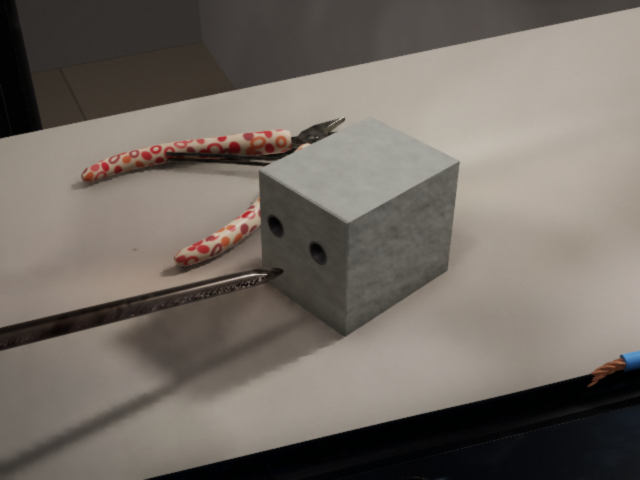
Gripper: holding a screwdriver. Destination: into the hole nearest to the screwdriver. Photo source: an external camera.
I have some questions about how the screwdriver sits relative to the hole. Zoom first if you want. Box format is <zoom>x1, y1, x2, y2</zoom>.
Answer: <zoom>190, 180, 350, 340</zoom>
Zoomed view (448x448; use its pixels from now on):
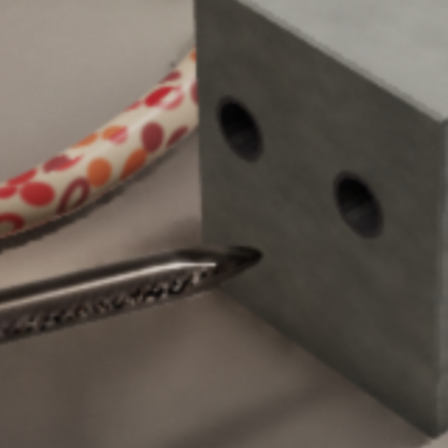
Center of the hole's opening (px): (358, 205)
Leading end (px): (258, 255)
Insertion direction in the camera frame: [0.73, -0.40, 0.56]
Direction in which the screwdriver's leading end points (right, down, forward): [0.77, -0.18, 0.61]
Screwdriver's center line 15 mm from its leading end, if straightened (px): (141, 321)
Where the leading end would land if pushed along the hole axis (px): (351, 202)
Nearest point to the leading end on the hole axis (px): (265, 257)
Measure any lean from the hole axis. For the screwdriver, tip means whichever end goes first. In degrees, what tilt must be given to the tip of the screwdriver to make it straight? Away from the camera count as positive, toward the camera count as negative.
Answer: -5°
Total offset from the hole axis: 1 mm
